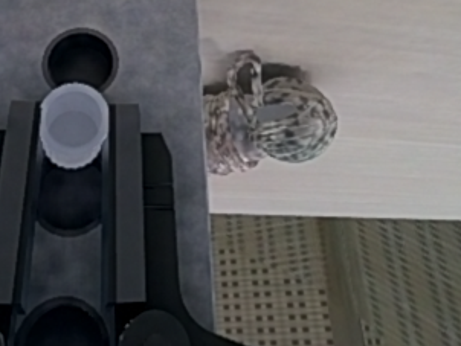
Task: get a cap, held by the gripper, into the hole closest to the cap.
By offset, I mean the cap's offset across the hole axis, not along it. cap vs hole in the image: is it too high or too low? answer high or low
high
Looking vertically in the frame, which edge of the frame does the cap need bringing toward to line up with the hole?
The bottom edge
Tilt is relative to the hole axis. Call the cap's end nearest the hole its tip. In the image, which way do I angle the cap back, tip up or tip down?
Tip down
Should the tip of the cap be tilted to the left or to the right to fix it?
The tip should be tilted to the right.
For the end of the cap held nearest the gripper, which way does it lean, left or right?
right
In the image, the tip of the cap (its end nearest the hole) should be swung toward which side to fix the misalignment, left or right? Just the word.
right
